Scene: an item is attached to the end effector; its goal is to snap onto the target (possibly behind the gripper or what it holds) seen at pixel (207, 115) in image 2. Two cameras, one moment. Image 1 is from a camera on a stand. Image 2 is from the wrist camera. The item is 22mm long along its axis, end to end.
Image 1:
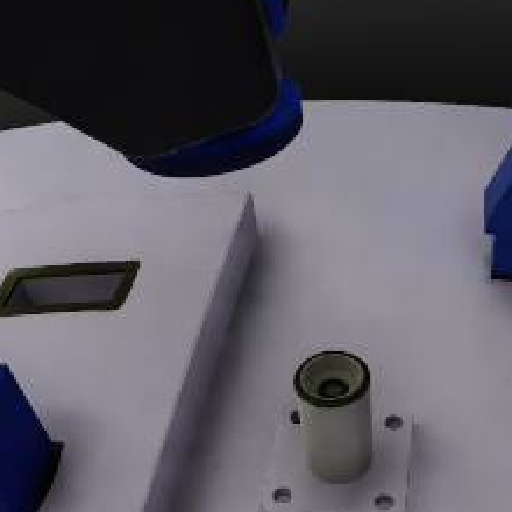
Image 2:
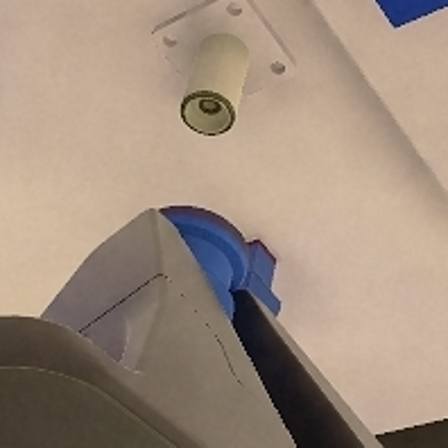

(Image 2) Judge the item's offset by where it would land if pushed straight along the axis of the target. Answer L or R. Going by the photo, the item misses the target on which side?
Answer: R
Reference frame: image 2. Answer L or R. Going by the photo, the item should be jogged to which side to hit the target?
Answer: L
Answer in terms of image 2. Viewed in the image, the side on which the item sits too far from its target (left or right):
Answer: Right
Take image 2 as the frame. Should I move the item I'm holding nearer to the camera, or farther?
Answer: I should move it farther.
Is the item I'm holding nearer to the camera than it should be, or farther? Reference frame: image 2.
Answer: It's nearer than it should be.
